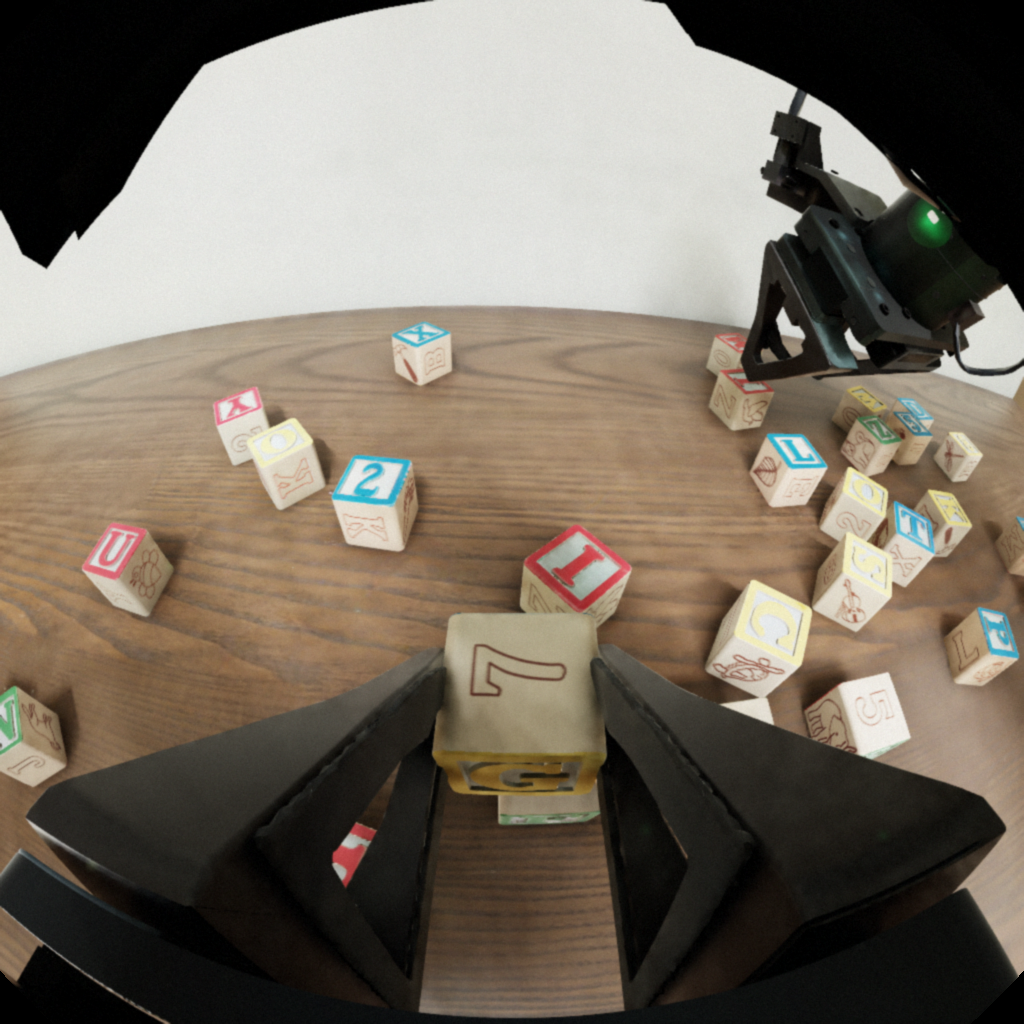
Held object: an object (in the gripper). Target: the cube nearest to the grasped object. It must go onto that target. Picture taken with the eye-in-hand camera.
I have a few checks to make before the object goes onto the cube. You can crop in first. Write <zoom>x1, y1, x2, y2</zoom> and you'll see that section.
<zoom>370, 610, 670, 910</zoom>
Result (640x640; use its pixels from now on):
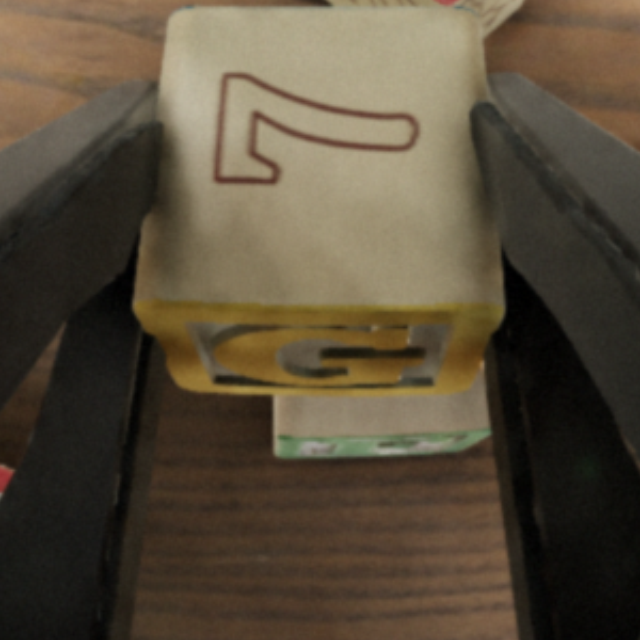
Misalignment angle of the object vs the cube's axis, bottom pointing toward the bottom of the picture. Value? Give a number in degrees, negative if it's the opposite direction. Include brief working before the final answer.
Bottom at (326, 268)
30 mm back along its center line: (320, 146)
If it were straight, that would be at (347, 171)
The difference has a component of 25.8 px toward the top of the picture
At about 10.65 px/mm, that's 25.8 / 10.65 = 2.4 mm
Its tail end leans asin(2.4 / 30) = 5° that way, so its bottom points toward the bottom of the picture
So: 5
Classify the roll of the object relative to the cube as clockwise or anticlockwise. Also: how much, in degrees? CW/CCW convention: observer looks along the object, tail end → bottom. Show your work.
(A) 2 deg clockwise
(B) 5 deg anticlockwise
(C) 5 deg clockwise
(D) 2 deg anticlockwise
Across its bottom, its midline runs from (193, 264) to (460, 266)
Matched to the cube, that would run from (192, 269) to (459, 261)
So it's rolled about 2° clockwise
So: A
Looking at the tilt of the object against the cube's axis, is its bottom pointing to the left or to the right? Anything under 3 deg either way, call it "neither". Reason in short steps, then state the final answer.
Bottom at (326, 268)
30 mm back along its center line: (320, 146)
If it were straight, that would be at (347, 171)
The difference has a component of 26.0 px to the left
At about 11.74 px/mm, that's 26.0 / 11.74 = 2.2 mm
Its tail end leans asin(2.2 / 30) = 4° that way, so its bottom points to the right
So: right
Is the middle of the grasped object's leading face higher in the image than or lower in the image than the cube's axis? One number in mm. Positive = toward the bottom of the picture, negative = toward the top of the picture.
-1.4
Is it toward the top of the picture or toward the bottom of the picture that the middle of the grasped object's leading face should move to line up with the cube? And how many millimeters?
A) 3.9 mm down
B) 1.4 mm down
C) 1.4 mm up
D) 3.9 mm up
B
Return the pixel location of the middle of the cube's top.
(386, 330)
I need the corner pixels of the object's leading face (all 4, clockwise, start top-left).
(203, 148), (453, 148), (466, 394), (182, 392)
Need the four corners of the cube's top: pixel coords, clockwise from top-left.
(279, 230), (481, 225), (499, 429), (280, 439)
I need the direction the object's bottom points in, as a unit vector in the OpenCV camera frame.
[0.04, 0.74, 0.67]
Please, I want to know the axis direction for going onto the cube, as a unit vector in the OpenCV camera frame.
[-0.04, 0.68, 0.73]
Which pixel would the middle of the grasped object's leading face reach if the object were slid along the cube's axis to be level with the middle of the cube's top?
(314, 321)
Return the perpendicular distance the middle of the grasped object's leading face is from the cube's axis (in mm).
9.8
